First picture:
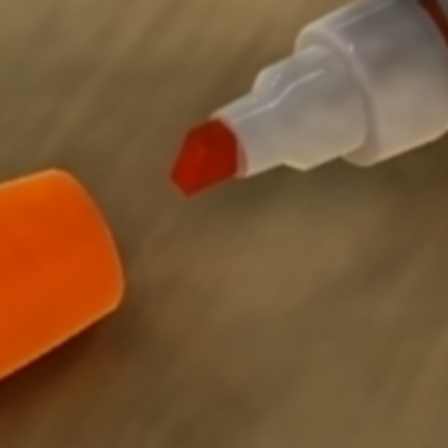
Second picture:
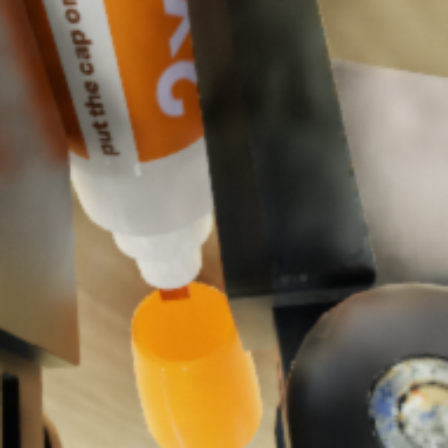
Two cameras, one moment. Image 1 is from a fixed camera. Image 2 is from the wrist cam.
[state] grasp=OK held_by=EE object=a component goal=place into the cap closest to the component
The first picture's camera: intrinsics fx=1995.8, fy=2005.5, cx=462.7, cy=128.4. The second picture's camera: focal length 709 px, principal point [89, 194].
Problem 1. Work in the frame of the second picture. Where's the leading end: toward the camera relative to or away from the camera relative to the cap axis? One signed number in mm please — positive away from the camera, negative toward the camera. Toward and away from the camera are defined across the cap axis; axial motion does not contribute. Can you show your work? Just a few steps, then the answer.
The second picture: leading end at [176, 290], cap at [183, 322]
The first picture: leading end at [177, 175], cap at [84, 238]
Let g be the gap along the axis, d the offset away from the second picture's camera, and s the offset to the right in the second picture
s ≈ 0.0 mm
In the second picture it looks 4.0 mm out along the axis: 0.61 g + 0.79 d = 4.0
In the first picture it looks 10.8 mm out along the axis: 0.95 g - 0.25 d + 0.19 s = 10.8
Solving: g = 10.6 mm, d = -3.1 mm
=> -3.1
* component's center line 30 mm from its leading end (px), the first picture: [417, 66]
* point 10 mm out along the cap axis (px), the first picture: [172, 198]
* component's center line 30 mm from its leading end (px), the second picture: [136, 97]
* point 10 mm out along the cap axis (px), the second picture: [173, 275]
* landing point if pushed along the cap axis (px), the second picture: [187, 340]
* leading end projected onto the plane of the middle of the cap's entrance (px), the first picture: [84, 217]
